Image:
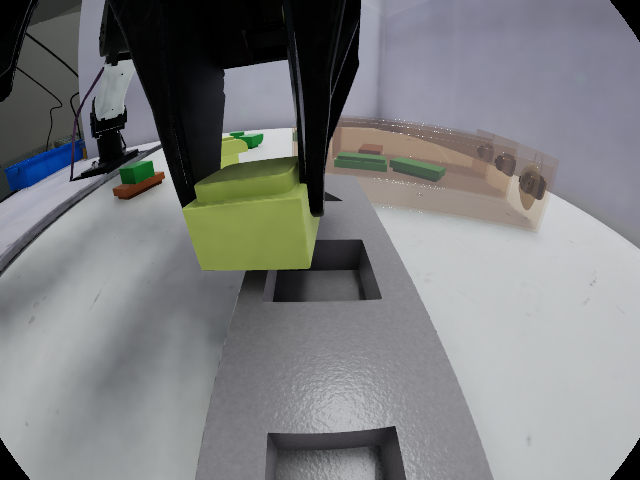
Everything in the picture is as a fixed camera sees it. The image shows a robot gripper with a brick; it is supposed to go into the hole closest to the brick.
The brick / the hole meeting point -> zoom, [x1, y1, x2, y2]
[130, 90, 460, 420]
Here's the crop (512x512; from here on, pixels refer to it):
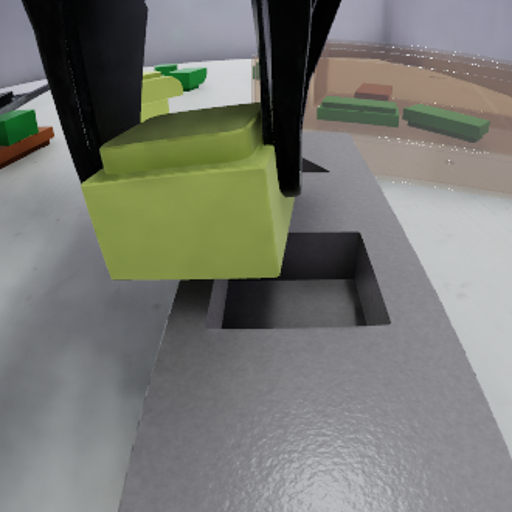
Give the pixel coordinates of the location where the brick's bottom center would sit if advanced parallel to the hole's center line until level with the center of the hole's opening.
(214, 264)
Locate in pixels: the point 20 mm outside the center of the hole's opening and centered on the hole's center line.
(296, 182)
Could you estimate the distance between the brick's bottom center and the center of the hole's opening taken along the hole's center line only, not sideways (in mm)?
7.0 mm
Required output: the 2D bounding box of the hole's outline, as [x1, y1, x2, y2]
[204, 231, 392, 328]
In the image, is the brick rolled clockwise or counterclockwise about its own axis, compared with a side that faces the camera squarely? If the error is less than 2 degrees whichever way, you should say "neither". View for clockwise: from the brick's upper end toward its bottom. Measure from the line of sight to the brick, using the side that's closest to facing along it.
Clockwise
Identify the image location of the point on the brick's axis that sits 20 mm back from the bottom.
(192, 141)
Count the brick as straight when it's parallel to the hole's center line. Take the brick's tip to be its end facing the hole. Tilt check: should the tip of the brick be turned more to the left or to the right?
left
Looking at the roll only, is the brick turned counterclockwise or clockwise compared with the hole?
Clockwise
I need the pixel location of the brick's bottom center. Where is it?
(211, 235)
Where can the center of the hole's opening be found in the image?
(295, 272)
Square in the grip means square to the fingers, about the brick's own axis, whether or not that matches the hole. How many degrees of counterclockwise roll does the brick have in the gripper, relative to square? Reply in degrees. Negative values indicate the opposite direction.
-5
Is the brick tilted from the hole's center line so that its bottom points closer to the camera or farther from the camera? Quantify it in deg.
Closer, 3 degrees
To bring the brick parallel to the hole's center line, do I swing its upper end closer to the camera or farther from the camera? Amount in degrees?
Closer, 3 degrees
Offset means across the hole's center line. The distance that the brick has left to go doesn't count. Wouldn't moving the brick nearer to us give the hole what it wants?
Yes
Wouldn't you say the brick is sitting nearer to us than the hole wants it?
No
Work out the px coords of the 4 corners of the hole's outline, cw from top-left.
(224, 233), (359, 231), (392, 324), (204, 328)
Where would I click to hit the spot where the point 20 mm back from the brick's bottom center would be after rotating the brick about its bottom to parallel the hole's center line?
(202, 141)
